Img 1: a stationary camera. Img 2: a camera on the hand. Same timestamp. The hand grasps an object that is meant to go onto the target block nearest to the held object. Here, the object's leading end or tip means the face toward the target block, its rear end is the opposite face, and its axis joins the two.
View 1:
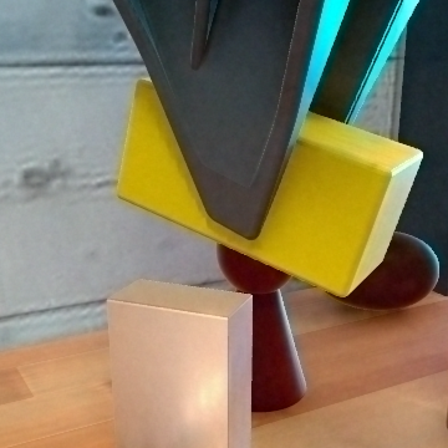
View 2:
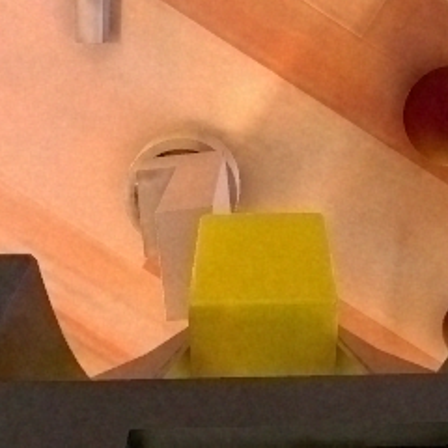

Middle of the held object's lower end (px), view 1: (249, 230)
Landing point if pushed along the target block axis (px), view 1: (248, 276)
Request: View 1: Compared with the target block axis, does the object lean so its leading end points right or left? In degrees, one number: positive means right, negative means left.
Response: -14
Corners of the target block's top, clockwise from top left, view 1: (103, 299), (136, 278), (252, 293), (227, 317)
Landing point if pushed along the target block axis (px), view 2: (262, 292)
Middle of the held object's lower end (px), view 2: (262, 314)
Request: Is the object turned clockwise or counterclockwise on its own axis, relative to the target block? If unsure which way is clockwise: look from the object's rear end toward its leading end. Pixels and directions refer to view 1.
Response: Clockwise
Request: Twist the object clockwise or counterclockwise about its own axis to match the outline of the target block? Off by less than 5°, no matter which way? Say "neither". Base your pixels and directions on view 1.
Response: Counterclockwise
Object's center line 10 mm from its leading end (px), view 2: (263, 348)
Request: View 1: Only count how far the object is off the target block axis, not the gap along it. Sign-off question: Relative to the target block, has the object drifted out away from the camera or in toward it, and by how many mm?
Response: Out away from the camera, 13.6 mm
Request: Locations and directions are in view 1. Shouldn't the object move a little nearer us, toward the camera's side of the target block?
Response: Yes
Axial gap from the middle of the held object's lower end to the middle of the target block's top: 11.5 mm
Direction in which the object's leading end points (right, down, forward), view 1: [-0.23, 0.87, 0.44]
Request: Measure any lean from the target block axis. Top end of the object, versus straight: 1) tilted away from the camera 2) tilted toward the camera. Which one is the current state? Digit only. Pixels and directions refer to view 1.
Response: 2
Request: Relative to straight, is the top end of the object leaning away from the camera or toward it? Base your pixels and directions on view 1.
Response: It leans 8 degrees toward the camera.
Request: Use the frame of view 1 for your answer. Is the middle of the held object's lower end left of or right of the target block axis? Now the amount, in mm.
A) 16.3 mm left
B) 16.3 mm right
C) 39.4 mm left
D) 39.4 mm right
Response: B
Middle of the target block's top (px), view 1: (178, 296)
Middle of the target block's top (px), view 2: (187, 263)
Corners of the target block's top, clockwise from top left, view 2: (151, 211), (210, 204), (223, 315), (164, 322)
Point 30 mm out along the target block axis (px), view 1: (175, 162)
